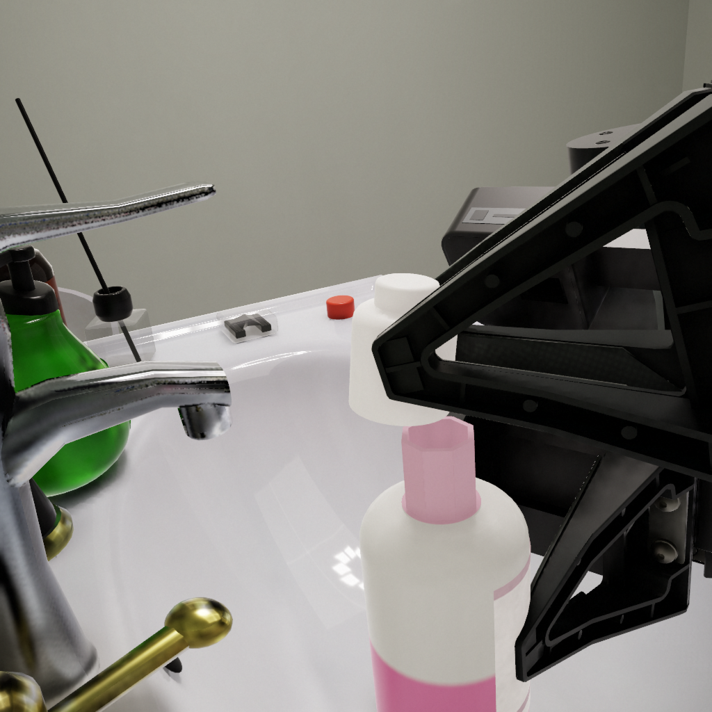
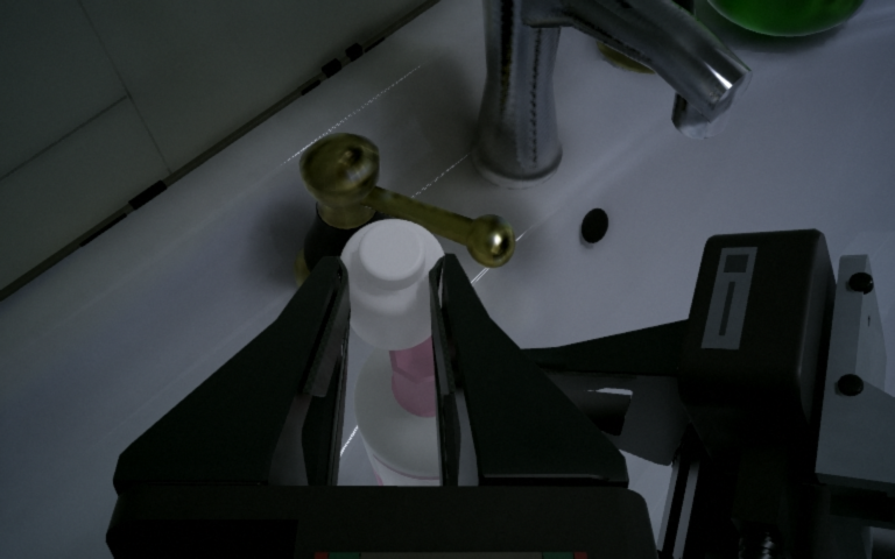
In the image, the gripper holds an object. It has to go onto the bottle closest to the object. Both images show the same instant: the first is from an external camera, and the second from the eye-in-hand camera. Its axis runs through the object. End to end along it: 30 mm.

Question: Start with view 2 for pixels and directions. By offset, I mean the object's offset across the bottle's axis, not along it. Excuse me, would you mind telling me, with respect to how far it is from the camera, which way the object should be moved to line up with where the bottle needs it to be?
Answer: Nearer the camera
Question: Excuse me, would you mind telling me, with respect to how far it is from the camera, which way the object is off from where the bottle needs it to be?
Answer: Too far from the camera
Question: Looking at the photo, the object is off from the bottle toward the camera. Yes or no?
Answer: No
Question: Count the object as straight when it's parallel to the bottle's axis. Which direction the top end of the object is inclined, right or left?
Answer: It is inclined to the right.
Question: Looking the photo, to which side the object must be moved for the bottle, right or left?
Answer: Right
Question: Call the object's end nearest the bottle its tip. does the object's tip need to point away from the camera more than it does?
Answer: no
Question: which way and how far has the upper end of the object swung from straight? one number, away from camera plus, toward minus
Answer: -7°
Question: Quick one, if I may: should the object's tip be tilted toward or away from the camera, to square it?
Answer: Toward
